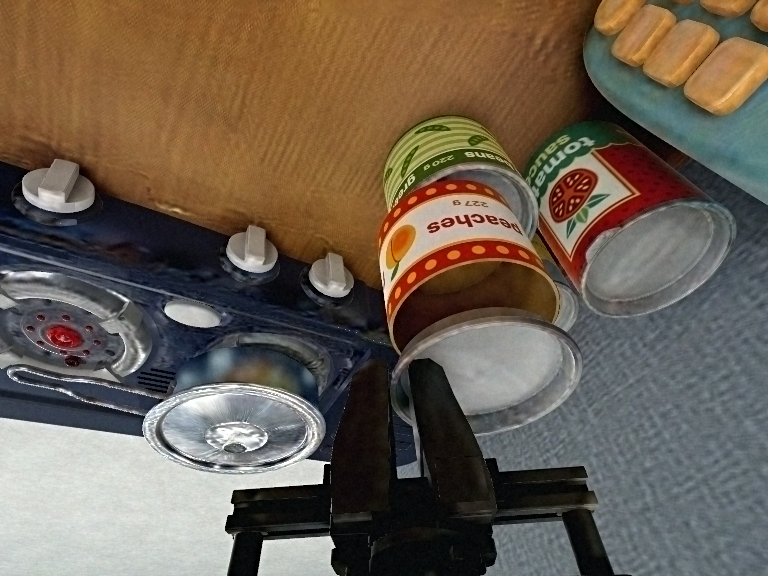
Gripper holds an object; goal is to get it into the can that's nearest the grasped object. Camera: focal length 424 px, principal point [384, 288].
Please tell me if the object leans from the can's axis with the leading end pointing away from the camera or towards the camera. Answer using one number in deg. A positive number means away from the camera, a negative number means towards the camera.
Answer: 2
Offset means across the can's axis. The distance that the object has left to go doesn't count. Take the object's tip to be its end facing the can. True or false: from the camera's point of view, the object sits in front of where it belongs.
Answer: False
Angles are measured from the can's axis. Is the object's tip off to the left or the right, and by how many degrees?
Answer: The right, 2°
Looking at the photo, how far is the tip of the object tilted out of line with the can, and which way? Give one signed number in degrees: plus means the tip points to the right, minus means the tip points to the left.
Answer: 2°
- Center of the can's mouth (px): [473, 323]
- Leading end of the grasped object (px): [478, 366]
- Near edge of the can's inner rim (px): [455, 265]
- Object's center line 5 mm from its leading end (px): [482, 377]
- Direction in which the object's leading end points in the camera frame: [-0.06, -0.67, 0.74]
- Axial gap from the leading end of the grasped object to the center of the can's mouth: 16.9 mm
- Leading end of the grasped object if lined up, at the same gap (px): [486, 358]
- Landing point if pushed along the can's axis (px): [467, 330]
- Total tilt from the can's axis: 2°
